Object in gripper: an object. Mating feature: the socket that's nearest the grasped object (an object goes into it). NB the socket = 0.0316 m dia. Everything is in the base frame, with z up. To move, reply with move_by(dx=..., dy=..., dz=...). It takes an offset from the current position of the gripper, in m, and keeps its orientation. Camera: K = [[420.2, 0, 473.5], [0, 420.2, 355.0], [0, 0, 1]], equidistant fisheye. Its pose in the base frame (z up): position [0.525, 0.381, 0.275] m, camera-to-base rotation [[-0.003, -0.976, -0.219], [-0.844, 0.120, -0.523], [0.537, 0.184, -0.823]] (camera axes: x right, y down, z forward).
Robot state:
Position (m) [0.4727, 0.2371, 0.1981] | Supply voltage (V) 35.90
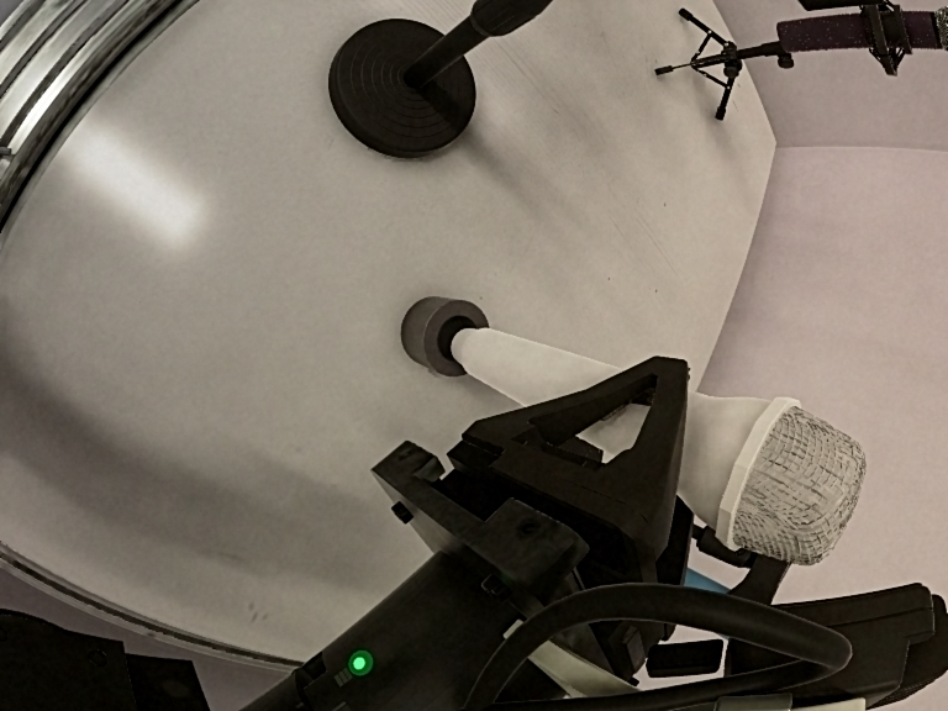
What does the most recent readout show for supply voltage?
35.90 V
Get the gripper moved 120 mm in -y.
move_by(dx=0.0000, dy=-0.1200, dz=0.0000)
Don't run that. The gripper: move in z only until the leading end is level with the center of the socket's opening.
move_by(dx=0.0000, dy=0.0000, dz=-0.0036)
